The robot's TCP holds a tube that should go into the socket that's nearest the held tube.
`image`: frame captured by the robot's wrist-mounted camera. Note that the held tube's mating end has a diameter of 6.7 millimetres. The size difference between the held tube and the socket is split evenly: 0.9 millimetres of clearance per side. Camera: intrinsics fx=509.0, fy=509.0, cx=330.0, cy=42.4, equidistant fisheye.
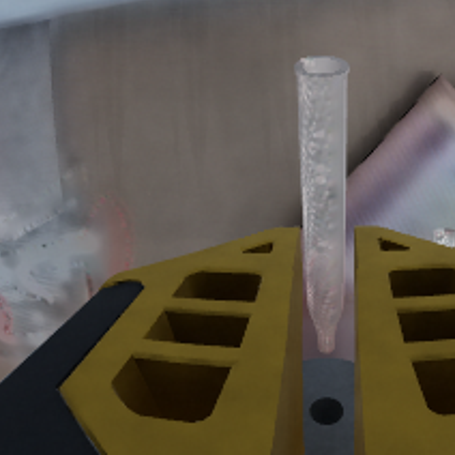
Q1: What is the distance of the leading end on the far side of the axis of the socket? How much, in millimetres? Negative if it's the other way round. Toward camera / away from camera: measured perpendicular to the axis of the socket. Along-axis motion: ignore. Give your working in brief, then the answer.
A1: Leading end at x=326, y=346, socket at x=326, y=411
Gap along the axis ≈ 33.8 mm
Pushed straight in, it lands at x=327, y=418
Its miss has a component of 7.1 px nearer to the camera
Scale that way ≈ 3.27 px/mm
Offset = 7.1 / 3.27 = 2.2 mm
Answer: -2.2
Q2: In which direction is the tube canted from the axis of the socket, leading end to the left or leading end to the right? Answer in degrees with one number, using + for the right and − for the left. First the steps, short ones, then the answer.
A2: Leading end at x=326, y=346
50 mm back along its center line: x=323, y=142
If it were straight, that would be at x=323, y=143
The difference has a component of 0.4 px to the left
At about 6.95 px/mm, that's 0.4 / 6.95 = 0.1 mm
Its rear end leans asin(0.1 / 50) = 0° that way
Answer: 0
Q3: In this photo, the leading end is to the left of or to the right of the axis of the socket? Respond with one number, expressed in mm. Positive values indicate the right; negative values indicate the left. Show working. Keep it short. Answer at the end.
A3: Leading end at x=326, y=346, socket at x=326, y=411
Gap along the axis ≈ 33.8 mm
Pushed straight in, it lands at x=327, y=418
Its miss has a component of 0.8 px to the right
Scale that way ≈ 4.03 px/mm
Offset = 0.8 / 4.03 = 0.2 mm
Answer: +0.2
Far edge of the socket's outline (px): x=326, y=397
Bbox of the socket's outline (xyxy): [309, 397, 343, 425]
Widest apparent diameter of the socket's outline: 34 px
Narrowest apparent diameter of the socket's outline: 27 px
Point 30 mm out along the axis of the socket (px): x=325, y=348
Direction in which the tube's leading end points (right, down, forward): [0.00, 0.94, 0.35]
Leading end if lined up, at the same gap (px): x=325, y=338
